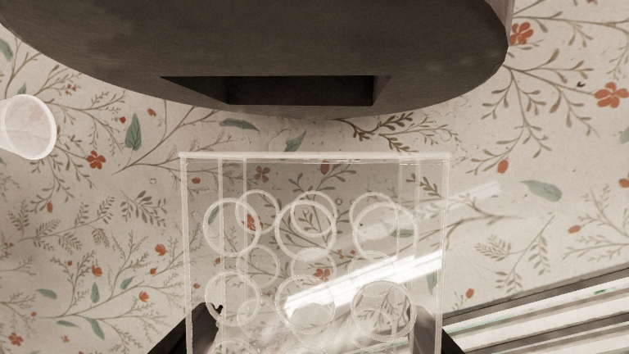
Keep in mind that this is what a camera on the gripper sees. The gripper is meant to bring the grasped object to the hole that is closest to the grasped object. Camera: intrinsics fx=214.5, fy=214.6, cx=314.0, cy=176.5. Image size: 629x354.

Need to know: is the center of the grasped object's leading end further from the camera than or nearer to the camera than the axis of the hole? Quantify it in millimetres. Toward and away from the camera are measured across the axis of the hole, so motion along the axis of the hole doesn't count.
15.6 mm nearer
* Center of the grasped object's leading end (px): (314,154)
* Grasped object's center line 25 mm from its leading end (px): (313,220)

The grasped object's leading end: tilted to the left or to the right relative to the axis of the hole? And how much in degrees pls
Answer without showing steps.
1° left

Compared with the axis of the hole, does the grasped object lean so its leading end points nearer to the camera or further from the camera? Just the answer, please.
Further

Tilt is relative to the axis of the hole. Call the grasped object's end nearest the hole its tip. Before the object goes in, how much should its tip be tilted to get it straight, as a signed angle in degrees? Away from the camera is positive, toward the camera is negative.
-4°
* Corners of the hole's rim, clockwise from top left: (157,76), (392,75), (371,106), (229,104)
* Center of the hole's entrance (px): (286,94)
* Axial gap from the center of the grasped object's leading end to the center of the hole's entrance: 24.7 mm
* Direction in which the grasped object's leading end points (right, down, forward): [0.01, -1.00, -0.06]
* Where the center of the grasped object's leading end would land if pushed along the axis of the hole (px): (316,85)
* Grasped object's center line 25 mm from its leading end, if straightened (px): (311,219)

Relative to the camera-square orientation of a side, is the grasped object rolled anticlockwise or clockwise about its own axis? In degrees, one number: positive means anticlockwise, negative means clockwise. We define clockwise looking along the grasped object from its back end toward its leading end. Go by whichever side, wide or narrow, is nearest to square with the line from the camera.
+7

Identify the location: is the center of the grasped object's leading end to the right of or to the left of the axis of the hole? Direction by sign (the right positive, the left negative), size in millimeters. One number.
+11.8

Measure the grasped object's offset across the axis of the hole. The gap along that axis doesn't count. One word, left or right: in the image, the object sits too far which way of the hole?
right
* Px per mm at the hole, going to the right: 2.4
